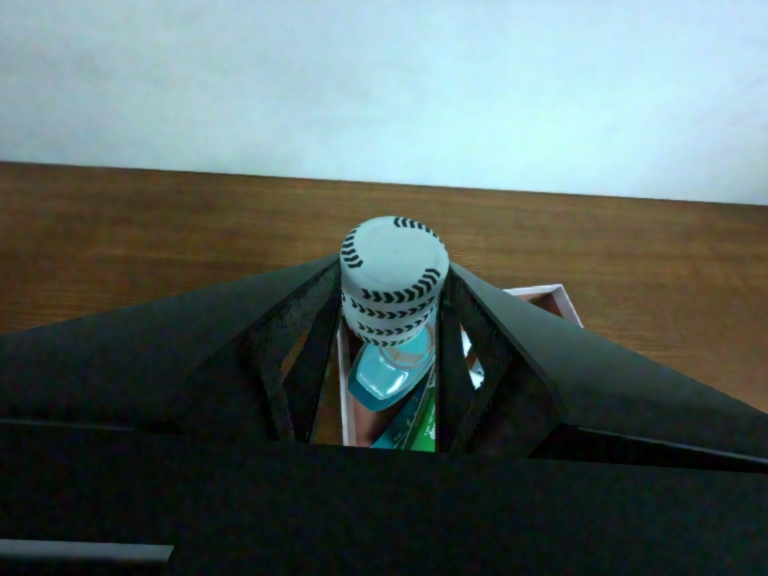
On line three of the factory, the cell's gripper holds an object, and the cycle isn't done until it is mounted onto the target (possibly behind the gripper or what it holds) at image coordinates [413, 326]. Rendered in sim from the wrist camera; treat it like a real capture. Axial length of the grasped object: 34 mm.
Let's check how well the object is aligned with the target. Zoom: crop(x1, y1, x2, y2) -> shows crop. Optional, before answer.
crop(300, 200, 500, 400)
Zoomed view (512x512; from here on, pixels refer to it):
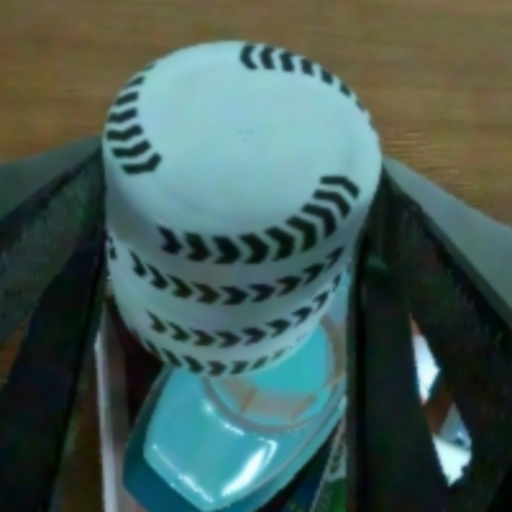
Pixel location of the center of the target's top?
(289, 323)
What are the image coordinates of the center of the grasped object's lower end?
(219, 277)
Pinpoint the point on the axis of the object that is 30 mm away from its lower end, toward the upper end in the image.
(240, 153)
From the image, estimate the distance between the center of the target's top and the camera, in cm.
10.9 cm
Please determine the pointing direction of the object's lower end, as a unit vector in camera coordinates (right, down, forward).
[-0.07, 0.54, 0.84]
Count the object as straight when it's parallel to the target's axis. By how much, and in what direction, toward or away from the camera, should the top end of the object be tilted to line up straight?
9° toward the camera
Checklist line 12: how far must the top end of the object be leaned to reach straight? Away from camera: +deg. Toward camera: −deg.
-9°
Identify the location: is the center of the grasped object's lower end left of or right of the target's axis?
Left
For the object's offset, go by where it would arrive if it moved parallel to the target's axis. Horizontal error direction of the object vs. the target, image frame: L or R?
L
